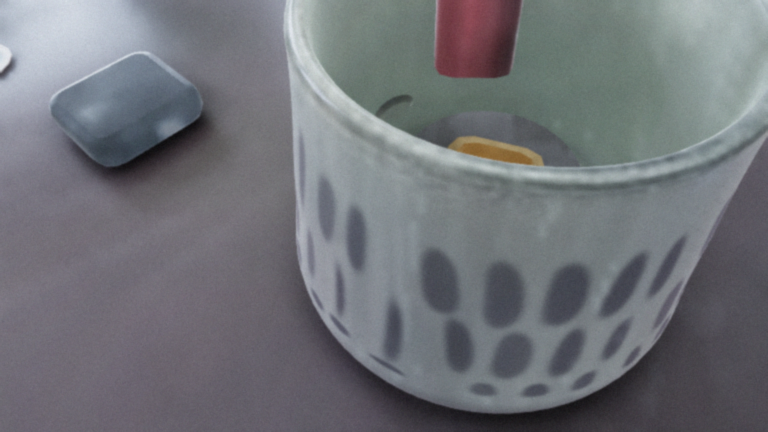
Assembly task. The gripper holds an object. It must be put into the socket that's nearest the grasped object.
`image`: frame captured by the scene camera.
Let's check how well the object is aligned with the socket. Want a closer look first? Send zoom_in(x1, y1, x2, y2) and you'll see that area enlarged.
zoom_in(310, 0, 620, 310)
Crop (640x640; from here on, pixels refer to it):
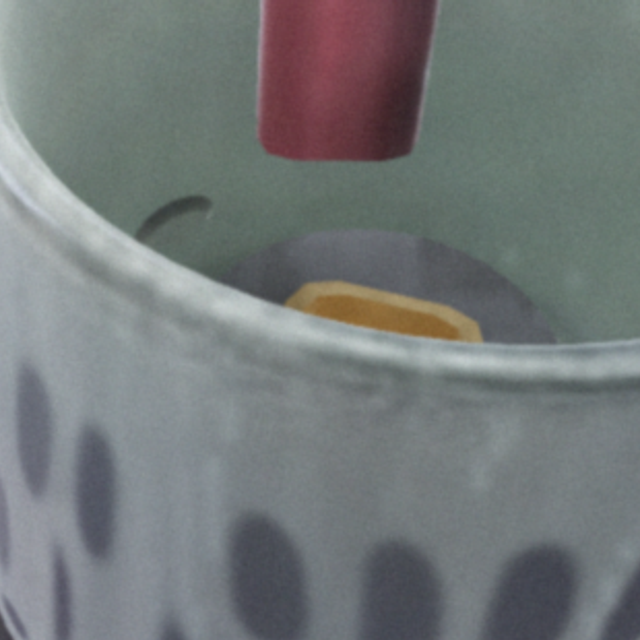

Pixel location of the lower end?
[336, 117]

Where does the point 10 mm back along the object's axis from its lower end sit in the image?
[344, 31]

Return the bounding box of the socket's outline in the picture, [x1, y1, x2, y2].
[283, 294, 462, 423]

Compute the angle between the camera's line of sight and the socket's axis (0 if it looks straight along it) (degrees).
43 degrees

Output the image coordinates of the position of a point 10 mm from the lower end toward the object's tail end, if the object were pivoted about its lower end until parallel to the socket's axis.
[346, 32]

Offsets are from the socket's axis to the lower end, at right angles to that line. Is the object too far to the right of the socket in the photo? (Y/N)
N

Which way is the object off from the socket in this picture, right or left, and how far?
Left, 8 mm

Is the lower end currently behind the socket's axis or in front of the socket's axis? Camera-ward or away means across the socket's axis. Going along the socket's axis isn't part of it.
Behind

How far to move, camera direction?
10 mm toward the camera.

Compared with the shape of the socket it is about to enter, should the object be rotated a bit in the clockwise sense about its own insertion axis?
Yes

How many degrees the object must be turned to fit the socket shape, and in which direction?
16° clockwise

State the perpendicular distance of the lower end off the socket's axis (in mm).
13 mm
